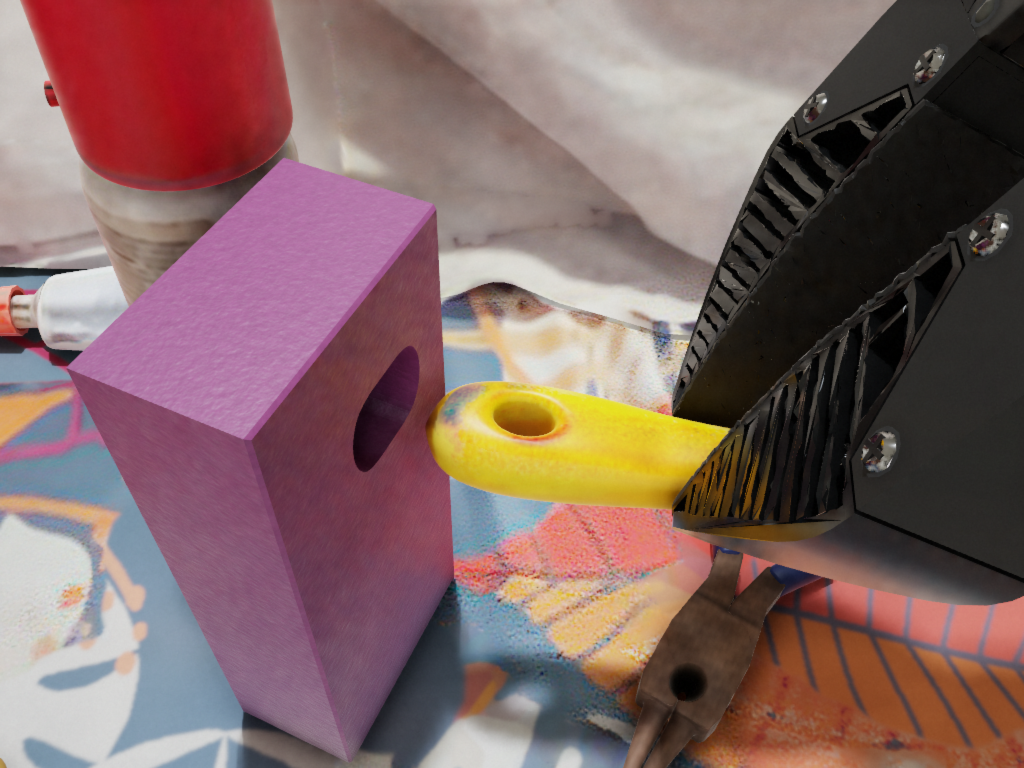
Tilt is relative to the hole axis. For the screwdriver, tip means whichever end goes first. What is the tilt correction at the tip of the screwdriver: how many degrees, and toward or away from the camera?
14.5° away from the camera
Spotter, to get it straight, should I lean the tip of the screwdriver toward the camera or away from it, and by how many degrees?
Away from the camera, 14.5°
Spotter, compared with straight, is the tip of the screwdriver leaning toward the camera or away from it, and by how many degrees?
Toward the camera, 14.5°
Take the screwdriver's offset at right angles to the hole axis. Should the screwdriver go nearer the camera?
Yes
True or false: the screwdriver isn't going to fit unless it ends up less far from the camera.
True
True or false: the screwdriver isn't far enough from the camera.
False
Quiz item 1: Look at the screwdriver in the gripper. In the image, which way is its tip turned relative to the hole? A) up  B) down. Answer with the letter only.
B
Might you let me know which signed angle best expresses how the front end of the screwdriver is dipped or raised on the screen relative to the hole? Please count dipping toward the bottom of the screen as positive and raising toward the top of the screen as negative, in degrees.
+11.8°
